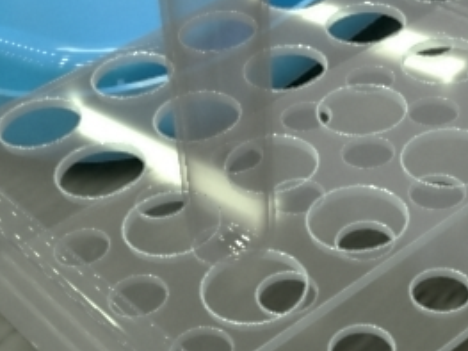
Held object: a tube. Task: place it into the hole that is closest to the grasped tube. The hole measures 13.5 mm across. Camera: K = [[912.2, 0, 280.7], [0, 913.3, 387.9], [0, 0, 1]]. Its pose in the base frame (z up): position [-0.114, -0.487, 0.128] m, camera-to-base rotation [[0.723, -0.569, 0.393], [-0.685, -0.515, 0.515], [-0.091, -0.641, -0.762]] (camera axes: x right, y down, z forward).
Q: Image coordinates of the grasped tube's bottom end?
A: (233, 259)

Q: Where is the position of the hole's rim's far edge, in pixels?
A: (248, 250)

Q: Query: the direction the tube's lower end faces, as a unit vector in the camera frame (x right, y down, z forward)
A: [0.02, 0.69, 0.73]

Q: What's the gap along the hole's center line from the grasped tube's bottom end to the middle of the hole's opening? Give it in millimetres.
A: 1.0 mm

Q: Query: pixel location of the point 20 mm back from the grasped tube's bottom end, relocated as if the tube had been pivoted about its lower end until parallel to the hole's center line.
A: (211, 132)

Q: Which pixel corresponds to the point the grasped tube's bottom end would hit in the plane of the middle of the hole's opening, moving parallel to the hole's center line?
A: (234, 265)

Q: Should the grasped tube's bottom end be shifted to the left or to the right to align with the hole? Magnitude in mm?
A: 2.2 mm right

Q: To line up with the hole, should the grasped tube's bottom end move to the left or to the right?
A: Right

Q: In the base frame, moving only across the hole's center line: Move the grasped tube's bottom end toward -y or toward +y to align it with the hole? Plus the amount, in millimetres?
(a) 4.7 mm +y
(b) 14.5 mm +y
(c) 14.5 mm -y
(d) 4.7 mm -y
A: d

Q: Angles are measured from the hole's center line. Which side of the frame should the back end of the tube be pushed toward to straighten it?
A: Left

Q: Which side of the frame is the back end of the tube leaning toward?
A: Right

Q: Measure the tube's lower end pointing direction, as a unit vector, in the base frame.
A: [-0.09, 0.01, -1.00]

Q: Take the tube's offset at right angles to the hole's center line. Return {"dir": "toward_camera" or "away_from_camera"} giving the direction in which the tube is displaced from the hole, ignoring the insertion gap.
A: {"dir": "away_from_camera"}

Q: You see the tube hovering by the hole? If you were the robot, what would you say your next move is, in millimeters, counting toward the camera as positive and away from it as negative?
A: +4.3 mm

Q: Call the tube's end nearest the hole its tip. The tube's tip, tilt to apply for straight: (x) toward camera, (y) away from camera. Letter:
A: y

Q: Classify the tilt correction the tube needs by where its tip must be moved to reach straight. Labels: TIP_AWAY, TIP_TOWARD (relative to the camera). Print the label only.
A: TIP_AWAY

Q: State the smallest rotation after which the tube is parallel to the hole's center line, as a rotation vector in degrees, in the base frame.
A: [0, -5, 0]
